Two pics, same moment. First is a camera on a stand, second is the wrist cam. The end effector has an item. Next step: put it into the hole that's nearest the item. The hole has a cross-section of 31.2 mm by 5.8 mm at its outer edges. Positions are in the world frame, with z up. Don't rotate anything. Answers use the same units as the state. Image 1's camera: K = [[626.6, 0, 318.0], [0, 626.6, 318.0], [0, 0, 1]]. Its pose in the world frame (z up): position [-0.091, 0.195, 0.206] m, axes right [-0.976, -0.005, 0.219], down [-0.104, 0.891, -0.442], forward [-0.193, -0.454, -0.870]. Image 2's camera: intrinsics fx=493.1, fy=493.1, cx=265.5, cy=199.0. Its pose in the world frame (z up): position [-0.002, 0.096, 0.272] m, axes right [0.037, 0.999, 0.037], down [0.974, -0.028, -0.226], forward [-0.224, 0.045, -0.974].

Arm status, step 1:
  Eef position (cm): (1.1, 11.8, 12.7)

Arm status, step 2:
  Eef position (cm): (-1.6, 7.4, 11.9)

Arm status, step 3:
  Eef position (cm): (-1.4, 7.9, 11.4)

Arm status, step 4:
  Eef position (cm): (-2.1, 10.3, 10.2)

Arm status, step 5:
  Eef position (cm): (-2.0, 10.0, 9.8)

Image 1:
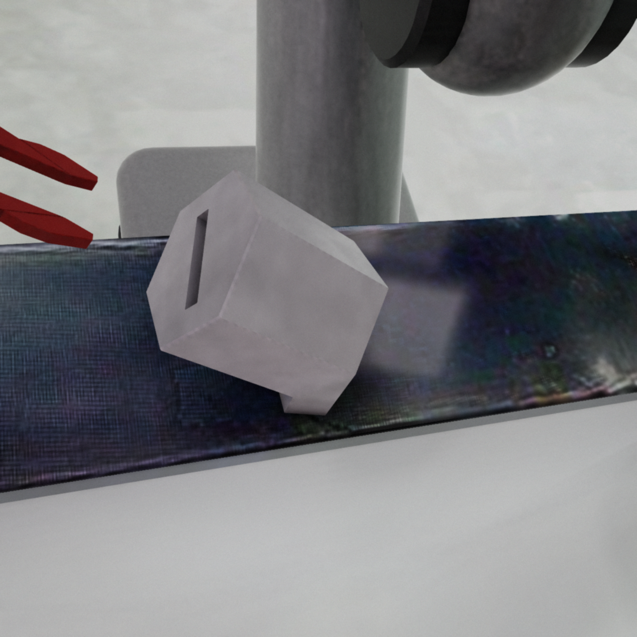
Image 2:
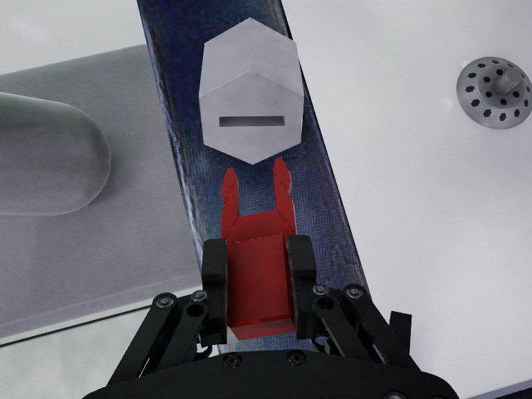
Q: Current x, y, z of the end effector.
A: (-2.0, 10.0, 9.8)
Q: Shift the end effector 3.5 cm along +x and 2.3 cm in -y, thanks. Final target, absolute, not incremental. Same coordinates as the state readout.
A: (1.5, 7.7, 9.8)
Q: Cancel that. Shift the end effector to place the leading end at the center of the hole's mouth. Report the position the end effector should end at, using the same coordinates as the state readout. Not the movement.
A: (-4.6, 10.0, 8.2)
